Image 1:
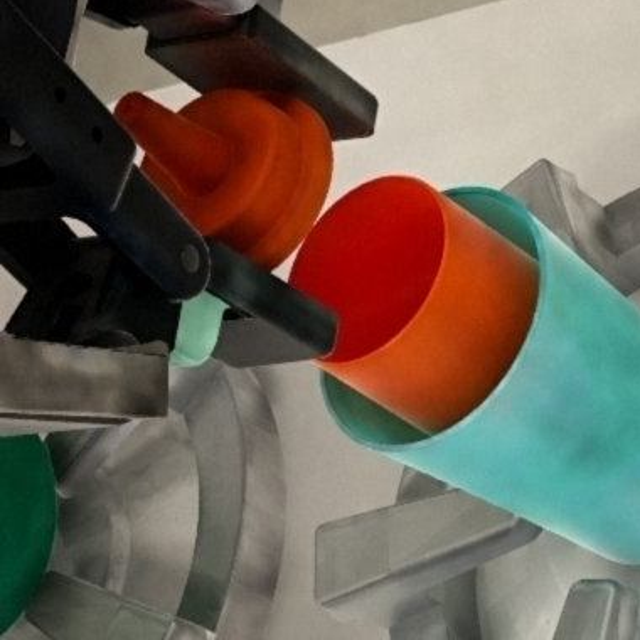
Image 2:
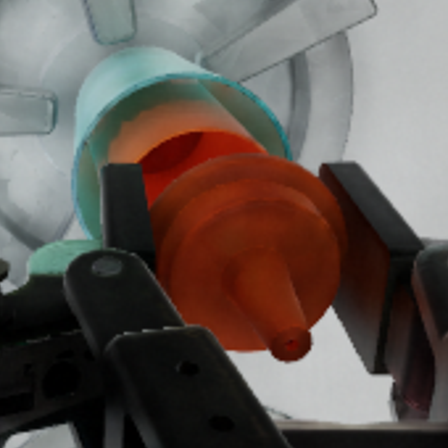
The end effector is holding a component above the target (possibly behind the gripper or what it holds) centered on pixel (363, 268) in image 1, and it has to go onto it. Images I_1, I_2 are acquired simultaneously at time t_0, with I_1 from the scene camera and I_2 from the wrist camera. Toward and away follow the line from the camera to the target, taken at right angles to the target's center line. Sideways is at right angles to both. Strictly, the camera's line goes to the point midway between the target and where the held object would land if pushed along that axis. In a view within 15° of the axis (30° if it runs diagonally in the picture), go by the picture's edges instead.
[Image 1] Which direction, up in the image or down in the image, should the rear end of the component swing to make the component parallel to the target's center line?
down
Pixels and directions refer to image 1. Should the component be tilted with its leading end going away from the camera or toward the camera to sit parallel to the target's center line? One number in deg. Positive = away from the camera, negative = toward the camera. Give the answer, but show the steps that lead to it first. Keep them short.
Leading end at [243, 195]
30 mm back along its center line: [127, 107]
If it were straight, that would be at [115, 113]
The difference has a component of 6.9 px toward the camera
At about 3.85 px/mm, that's 6.9 / 3.85 = 1.8 mm
Its rear end leans asin(1.8 / 30) = 3° that way, so its leading end points away from the camera
=> -3
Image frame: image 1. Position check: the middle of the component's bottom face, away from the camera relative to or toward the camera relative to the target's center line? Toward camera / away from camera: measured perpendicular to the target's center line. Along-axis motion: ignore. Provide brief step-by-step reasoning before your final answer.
Image 1: leading end at [243, 195], target at [363, 268]
Image 2: leading end at [239, 249], target at [201, 212]
Let g be the gap along the axis, d the offset away from image 1's camera, and s the offset downward in image 1
s ≈ 0.4 mm
In image 1 it looks 22.6 mm out along the axis: 0.76 g + 0.66 d = 22.6
In image 2 it looks 2.5 mm across the axis (right is positive): 0.87 d - 0.5 s = 2.5
Solving: g = 27.0 mm, d = 3.1 mm
=> away
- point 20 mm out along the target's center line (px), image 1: [284, 218]
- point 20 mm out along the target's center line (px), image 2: [222, 249]
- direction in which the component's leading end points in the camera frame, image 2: [-0.04, -0.38, 0.93]
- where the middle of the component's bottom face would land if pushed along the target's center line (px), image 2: [207, 198]
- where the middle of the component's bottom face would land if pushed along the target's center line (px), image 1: [351, 264]
